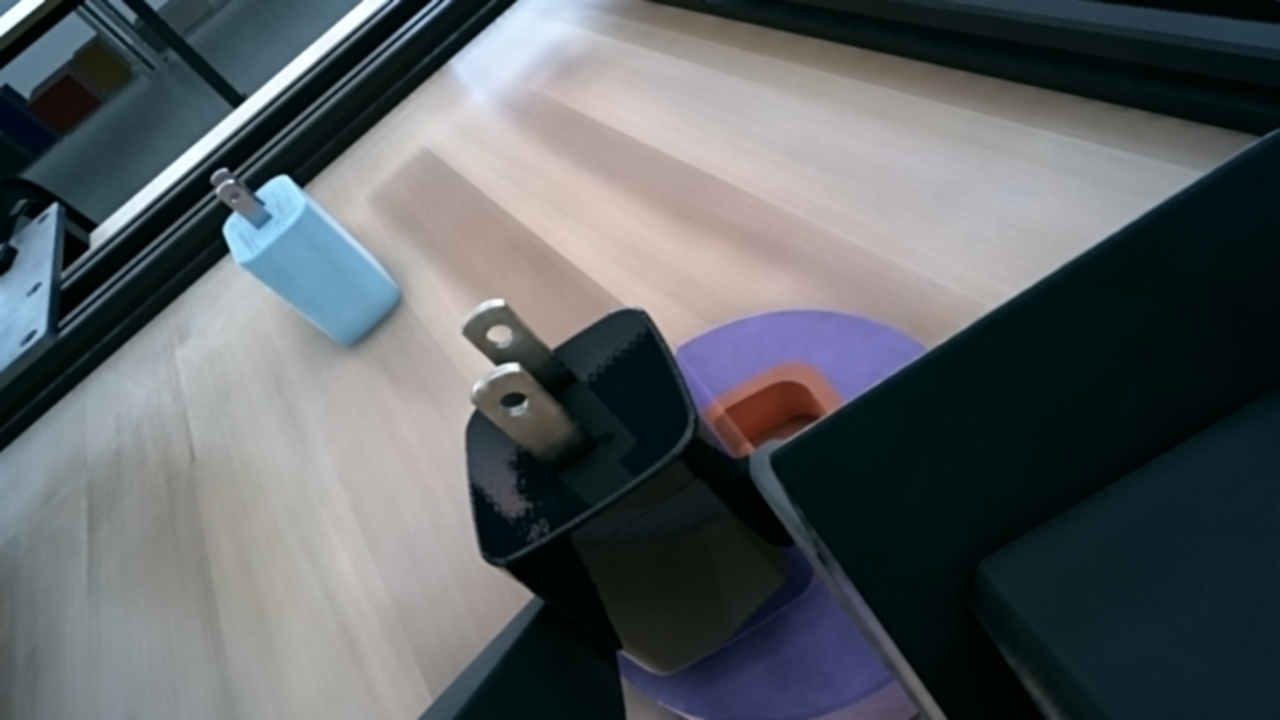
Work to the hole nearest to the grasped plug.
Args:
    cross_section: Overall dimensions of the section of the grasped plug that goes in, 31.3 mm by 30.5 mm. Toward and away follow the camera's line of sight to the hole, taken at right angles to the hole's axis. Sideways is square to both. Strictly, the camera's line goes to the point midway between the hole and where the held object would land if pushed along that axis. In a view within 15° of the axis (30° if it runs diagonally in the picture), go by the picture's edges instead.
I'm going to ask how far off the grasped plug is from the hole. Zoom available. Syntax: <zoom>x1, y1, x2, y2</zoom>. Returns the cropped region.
<zoom>440, 60, 1100, 720</zoom>
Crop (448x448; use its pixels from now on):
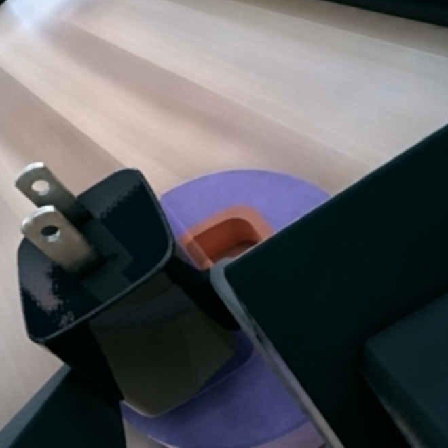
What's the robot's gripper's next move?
Swing the grasped plug's rear end 6° closer to the camera, pivoting on its bottom. Move the grasped plug 13.7 mm right and 8.8 mm farther from the camera. Then push it straight in.
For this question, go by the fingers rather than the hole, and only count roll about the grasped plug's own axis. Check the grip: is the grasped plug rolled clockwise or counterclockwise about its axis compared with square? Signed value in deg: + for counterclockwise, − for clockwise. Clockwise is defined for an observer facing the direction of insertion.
0
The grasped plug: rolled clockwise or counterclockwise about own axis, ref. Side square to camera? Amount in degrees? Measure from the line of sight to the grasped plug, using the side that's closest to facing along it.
20° clockwise
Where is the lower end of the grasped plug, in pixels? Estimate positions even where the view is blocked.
[179, 335]
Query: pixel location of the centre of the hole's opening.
[212, 287]
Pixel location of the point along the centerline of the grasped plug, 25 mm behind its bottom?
[122, 281]
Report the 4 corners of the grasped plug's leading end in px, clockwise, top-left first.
[109, 319], [211, 255], [268, 355], [140, 430]
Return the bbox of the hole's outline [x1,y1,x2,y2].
[135, 208, 308, 378]
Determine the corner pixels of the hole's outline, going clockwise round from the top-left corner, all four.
[135, 271], [242, 208], [308, 307], [176, 378]
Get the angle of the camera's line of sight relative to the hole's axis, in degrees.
33
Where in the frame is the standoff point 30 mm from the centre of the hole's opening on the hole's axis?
[164, 225]
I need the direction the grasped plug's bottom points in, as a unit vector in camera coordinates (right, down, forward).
[0.50, 0.59, 0.63]
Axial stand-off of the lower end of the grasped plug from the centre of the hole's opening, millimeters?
7.9 mm
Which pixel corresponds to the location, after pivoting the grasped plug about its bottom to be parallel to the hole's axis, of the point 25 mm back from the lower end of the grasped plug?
[130, 287]
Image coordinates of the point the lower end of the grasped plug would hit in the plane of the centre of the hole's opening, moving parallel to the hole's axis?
[191, 347]
